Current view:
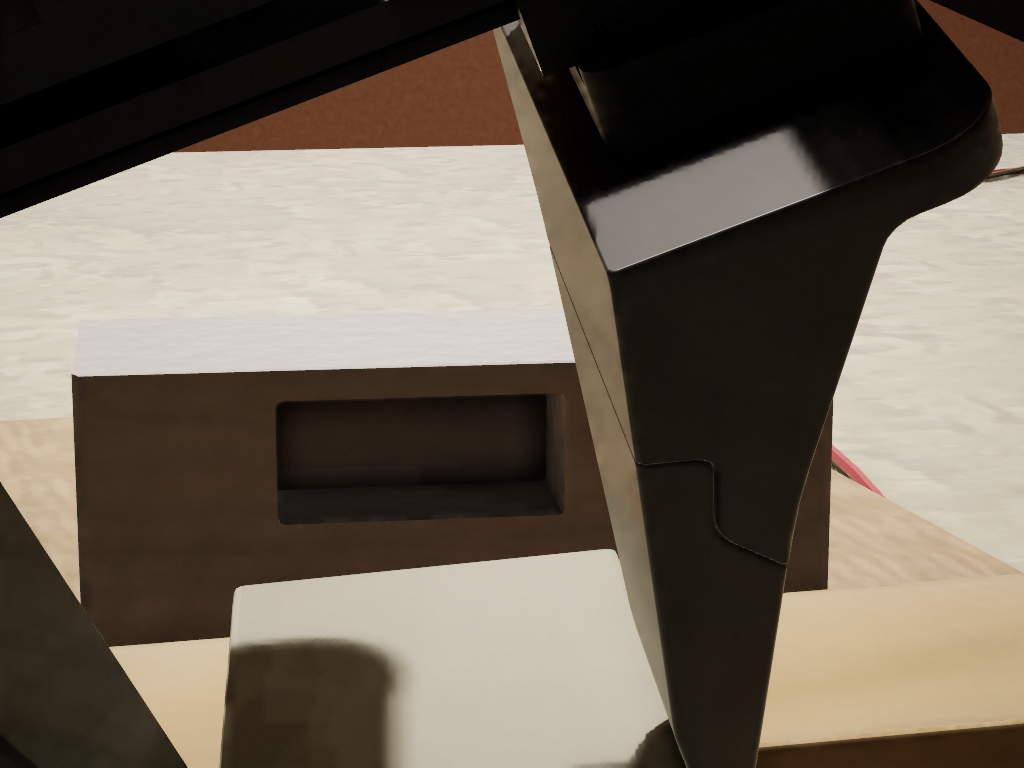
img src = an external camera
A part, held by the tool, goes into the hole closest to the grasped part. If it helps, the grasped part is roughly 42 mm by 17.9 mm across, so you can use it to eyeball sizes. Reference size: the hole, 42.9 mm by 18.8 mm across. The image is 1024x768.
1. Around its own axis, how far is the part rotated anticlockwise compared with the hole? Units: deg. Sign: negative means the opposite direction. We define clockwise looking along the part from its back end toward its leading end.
4.8
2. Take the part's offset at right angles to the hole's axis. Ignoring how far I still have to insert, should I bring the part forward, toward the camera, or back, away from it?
I should bring it back.
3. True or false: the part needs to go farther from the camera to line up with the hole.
True
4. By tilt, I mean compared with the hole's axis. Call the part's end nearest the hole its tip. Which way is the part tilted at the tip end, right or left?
Right
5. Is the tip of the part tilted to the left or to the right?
The tip is tilted to the right.
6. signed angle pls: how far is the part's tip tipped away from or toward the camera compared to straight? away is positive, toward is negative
-1.6°
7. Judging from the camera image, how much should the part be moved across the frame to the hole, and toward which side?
6 mm toward the right
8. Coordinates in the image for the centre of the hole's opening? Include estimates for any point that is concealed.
x=421, y=458
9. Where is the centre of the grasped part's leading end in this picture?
x=432, y=640
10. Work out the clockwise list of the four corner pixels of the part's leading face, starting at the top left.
x=232, y=583, x=616, y=544, x=627, y=695, x=250, y=735
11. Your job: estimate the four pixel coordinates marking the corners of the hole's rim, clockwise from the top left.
x=275, y=401, x=565, y=393, x=564, y=514, x=277, y=525
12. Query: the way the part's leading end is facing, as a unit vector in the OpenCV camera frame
[-0.08, -0.27, 0.96]
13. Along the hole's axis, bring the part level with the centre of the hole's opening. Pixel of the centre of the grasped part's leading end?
x=366, y=426
